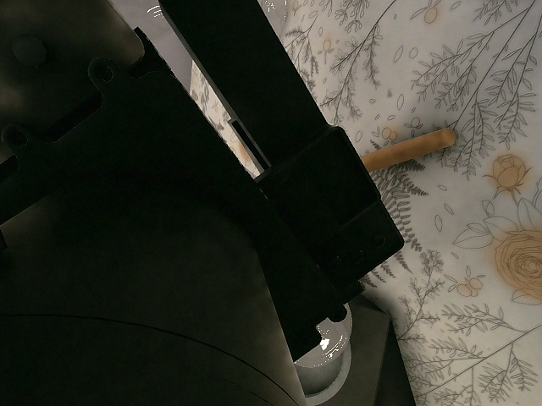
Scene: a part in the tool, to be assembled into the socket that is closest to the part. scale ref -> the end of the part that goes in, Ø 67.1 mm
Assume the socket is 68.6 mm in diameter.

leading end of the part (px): [311, 322]
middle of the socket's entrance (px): [300, 349]
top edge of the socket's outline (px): [299, 306]
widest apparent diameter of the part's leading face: 86 px
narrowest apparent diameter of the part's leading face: 78 px
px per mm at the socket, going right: 1.2
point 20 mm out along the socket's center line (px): [297, 349]
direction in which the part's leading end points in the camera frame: [0.43, 0.53, 0.73]
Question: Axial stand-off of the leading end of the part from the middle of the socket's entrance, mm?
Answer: Hard to tell when looking along the axis: roughly 0 to 17 mm. A look from the side would settle it.
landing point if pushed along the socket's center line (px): [312, 323]
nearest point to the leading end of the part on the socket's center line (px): [299, 349]
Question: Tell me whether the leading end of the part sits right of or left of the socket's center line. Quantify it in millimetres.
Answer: right, 10.6 mm
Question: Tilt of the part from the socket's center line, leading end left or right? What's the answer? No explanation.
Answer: right
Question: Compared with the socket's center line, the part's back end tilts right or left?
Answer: left
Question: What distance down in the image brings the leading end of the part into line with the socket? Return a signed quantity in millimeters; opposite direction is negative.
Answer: 20.2
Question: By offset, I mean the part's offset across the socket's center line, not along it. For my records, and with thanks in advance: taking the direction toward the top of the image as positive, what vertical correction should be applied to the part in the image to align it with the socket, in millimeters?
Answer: -20.2 mm
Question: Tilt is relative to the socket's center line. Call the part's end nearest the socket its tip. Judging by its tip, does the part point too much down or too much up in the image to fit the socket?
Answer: down
